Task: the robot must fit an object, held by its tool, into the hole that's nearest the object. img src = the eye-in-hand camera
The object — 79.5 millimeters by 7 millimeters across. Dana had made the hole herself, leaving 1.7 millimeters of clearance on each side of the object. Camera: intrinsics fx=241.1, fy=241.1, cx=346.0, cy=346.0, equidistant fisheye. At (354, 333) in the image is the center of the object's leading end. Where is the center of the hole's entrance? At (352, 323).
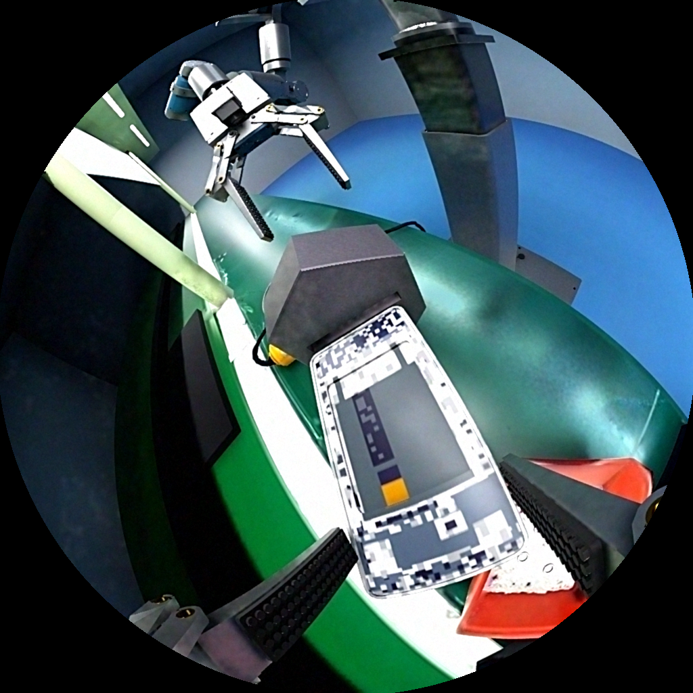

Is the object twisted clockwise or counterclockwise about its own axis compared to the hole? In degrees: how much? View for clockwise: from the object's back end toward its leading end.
Clockwise, 0.9 degrees
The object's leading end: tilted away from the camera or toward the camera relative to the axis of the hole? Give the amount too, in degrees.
Away, 9.5 degrees
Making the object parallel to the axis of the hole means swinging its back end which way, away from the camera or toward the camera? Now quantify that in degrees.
Away, 9.5 degrees
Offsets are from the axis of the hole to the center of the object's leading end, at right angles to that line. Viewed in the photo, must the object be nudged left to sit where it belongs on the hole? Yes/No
No
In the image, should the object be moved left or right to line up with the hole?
Right
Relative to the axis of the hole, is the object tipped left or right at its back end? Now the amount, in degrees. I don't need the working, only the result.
Left, 0.5 degrees
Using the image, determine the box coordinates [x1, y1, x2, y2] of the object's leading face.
[312, 305, 397, 359]
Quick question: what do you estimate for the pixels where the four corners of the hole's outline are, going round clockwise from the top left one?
(305, 347), (397, 290), (402, 298), (313, 352)
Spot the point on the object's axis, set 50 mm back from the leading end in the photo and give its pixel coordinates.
(375, 387)
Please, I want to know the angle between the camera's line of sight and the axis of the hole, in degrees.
51.3 degrees
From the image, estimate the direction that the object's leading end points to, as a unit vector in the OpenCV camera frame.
[-0.24, -0.69, 0.69]
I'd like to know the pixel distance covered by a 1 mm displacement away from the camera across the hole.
0.8
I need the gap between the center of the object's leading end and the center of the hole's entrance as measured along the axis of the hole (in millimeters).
9.6 mm
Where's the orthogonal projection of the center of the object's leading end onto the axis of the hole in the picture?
(357, 332)
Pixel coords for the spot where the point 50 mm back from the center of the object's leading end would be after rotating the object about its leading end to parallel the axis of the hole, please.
(378, 393)
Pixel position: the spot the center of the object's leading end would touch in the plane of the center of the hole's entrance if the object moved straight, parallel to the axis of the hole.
(350, 324)
